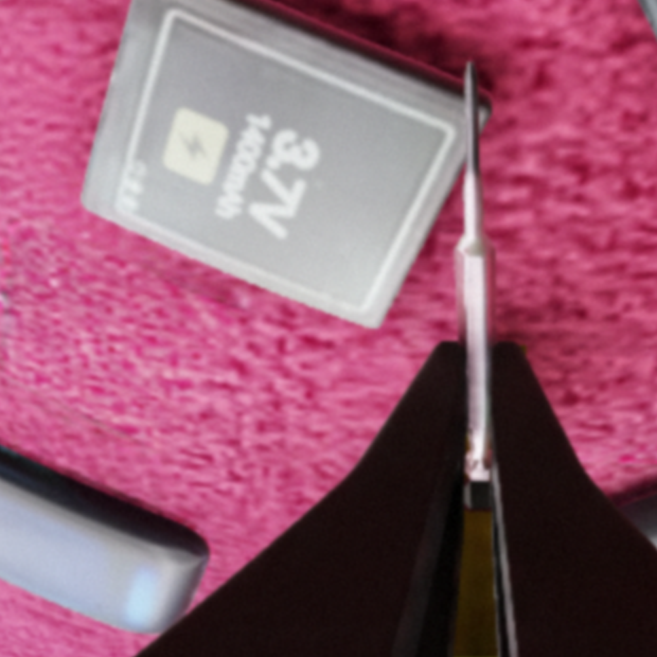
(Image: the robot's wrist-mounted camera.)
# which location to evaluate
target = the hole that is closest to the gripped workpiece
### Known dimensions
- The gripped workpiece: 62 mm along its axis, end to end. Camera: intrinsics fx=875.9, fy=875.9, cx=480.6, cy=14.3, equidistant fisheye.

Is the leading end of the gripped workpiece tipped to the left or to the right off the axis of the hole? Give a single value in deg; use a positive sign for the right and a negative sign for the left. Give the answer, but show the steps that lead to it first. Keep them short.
Leading end at (480, 472)
50 mm back along its center line: (471, 166)
If it were straight, that would be at (469, 165)
The difference has a component of 1.5 px to the right
At about 9.58 px/mm, that's 1.5 / 9.58 = 0.2 mm
Its tail end leans asin(0.2 / 50) = 0° that way
=> 0

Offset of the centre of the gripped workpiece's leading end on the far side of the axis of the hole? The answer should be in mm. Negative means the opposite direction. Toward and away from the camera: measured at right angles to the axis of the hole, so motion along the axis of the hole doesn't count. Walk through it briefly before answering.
Leading end at (480, 472), hole at (479, 494)
Gap along the axis ≈ 8.6 mm
Pushed straight in, it lands at (482, 508)
Its miss has a component of 13.5 px nearer to the camera
Scale that way ≈ 5.25 px/mm
Offset = 13.5 / 5.25 = 2.6 mm
=> -2.6
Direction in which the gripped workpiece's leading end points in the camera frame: [0.02, 0.93, 0.36]
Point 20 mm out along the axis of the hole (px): (475, 403)
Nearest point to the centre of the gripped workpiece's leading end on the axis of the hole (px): (477, 458)
